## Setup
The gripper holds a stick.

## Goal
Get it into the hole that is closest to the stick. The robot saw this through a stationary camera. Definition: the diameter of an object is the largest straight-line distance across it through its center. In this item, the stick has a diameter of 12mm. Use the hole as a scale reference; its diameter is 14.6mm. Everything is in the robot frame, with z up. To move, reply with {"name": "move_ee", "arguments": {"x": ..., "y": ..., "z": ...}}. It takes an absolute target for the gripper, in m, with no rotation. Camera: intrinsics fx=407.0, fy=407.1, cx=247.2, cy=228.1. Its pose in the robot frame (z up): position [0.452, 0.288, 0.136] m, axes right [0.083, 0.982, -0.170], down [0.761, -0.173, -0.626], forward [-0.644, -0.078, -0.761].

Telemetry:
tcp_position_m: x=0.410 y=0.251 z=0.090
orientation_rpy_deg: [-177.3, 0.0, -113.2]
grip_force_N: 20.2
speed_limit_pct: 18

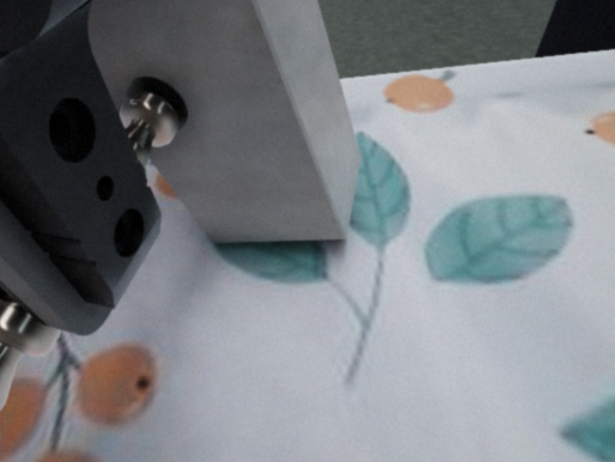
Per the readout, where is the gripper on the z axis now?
0.090 m
